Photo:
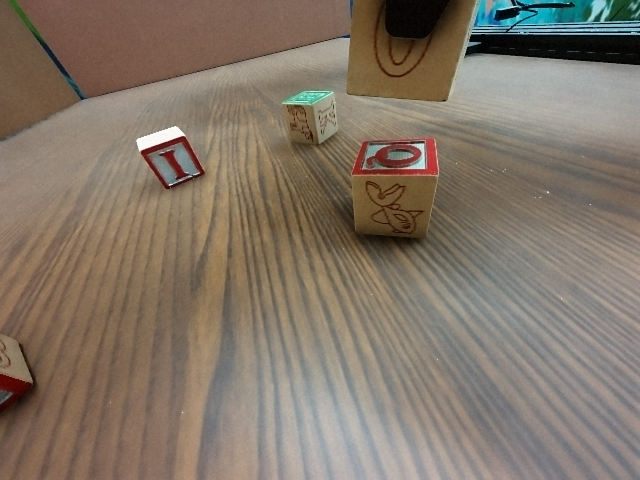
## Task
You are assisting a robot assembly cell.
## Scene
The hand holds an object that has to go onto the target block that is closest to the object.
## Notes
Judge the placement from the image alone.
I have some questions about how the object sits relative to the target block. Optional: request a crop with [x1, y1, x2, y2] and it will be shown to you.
[290, 0, 520, 230]
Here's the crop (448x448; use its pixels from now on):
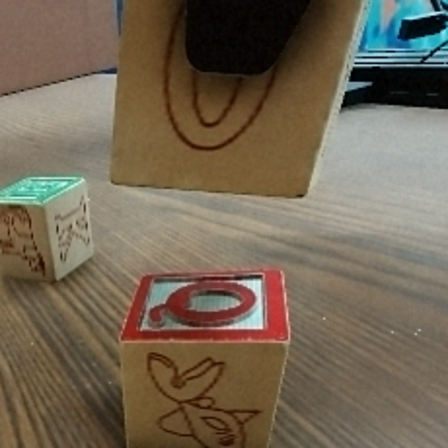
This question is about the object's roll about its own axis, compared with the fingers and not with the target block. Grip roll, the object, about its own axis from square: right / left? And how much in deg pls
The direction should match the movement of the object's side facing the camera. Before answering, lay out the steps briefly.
Across its leading end, its midline runs from (136, 179) to (311, 191)
Square in the fingers, that would run from (133, 180) to (311, 190)
So it's rolled about 10° left
Final answer: Left, 10°
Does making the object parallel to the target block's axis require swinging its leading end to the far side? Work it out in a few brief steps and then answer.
If it were straight, the object would be seen about 75° from end-on
It's seen about 86° from end-on
Its top leans 86 - 75 = 11° to the far side, so its leading end points to the near side
Final answer: Yes
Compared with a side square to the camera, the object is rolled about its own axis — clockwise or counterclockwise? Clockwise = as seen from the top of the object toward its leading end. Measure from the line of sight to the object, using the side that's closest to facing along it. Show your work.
Across its leading end, its midline runs from (136, 179) to (311, 191)
Square to the camera, that would run from (133, 180) to (311, 190)
So it's rolled about 11° clockwise
Final answer: Clockwise
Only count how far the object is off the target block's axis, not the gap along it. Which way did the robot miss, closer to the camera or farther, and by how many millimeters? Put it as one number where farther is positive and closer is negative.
+2.4 mm
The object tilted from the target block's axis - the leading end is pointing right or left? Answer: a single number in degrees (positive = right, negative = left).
-8
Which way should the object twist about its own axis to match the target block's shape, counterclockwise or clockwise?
Counterclockwise
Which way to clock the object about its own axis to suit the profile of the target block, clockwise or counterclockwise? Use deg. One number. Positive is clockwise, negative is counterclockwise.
-11
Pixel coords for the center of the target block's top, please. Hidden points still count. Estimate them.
(204, 301)
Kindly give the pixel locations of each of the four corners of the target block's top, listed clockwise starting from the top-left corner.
(140, 273), (283, 266), (292, 340), (116, 340)
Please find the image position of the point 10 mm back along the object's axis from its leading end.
(232, 112)
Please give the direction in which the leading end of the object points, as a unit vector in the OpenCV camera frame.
[-0.03, 0.81, 0.58]
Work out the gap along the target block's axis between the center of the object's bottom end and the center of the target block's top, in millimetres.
20.0 mm
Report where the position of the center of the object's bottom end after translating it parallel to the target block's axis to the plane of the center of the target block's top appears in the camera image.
(210, 295)
